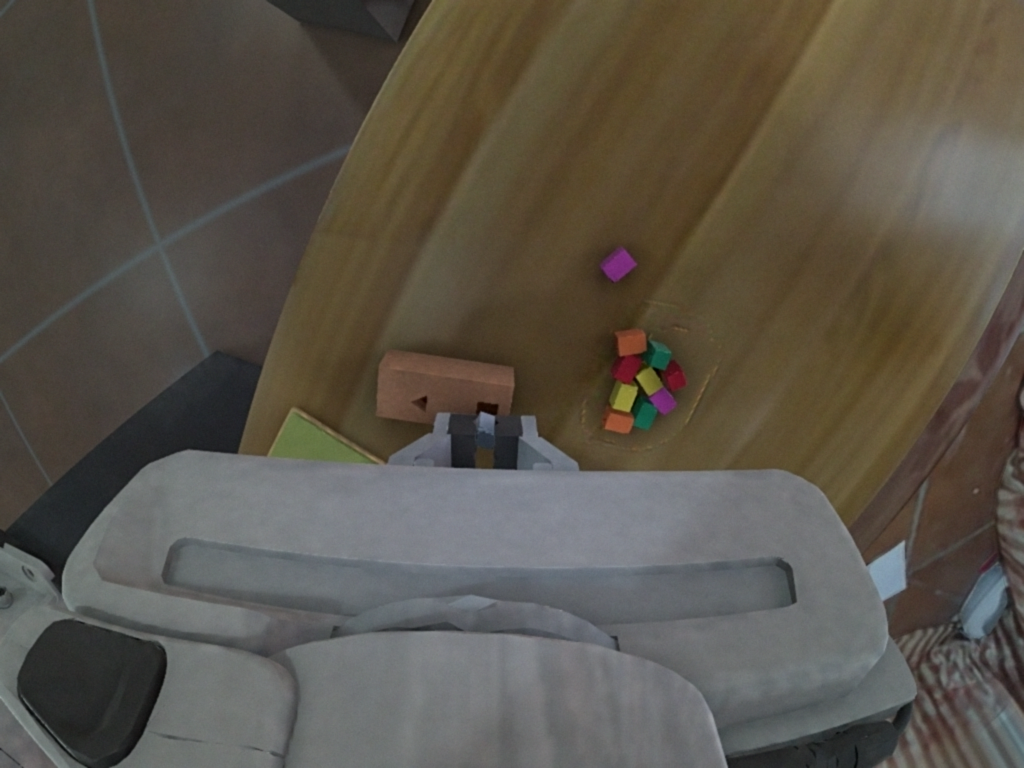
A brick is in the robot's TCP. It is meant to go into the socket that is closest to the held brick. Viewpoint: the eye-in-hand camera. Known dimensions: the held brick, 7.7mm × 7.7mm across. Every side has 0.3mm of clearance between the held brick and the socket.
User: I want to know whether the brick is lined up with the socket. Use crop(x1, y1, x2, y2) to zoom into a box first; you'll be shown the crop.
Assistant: crop(420, 370, 520, 470)
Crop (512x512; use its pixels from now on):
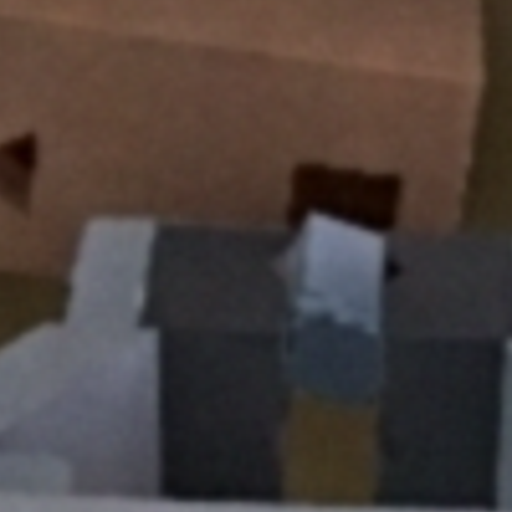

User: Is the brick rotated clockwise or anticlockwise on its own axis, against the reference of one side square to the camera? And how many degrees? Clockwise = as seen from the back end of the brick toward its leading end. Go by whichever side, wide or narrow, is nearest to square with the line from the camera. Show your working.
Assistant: Across its leading end, its midline runs from x=291, y=250 to x=389, y=282
Square to the camera, that would run from x=288, y=263 to x=393, y=269
So it's rolled about 18° clockwise
Final answer: 18° clockwise

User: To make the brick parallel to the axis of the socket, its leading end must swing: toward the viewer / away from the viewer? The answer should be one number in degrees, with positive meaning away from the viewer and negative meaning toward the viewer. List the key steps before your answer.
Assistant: If it were straight, the brick would be seen about 28° from end-on
It's seen about 36° from end-on
Its back end leans 36 - 28 = 8° away from the viewer, so its leading end points toward the viewer
Final answer: +8

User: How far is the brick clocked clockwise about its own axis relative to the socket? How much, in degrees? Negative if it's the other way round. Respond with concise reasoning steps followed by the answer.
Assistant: Across its leading end, its midline runs from x=291, y=250 to x=389, y=282
Matched to the socket, that would run from x=288, y=259 to x=392, y=273
So it's rolled about 13° clockwise
Final answer: +13

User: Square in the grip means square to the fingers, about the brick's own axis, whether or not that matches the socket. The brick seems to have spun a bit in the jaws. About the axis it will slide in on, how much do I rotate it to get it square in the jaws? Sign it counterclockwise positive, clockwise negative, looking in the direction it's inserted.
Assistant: 19°

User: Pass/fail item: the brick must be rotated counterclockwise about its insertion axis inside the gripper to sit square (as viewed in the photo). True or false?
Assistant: True

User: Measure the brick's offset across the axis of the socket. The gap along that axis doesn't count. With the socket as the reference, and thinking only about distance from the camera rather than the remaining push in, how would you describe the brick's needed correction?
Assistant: Closer to the camera

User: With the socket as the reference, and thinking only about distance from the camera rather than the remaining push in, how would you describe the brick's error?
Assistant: Further from the camera than the target

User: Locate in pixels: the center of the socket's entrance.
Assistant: x=343, y=220

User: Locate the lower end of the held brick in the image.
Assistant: x=340, y=266

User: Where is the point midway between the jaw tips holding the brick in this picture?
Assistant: x=336, y=304

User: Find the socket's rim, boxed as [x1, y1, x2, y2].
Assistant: [280, 161, 408, 277]

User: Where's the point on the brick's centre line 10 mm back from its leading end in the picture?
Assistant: x=336, y=350

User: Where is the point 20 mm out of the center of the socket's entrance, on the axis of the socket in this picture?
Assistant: x=335, y=353

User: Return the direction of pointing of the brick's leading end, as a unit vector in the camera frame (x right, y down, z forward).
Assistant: [-0.01, -0.53, 0.85]

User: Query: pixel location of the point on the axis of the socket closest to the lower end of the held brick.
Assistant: x=342, y=238

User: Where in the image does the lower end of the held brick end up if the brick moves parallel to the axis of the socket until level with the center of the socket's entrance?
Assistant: x=342, y=247

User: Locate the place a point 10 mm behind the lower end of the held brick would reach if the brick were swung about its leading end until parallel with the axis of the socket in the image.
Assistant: x=336, y=333

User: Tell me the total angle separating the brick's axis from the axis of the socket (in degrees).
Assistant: 8
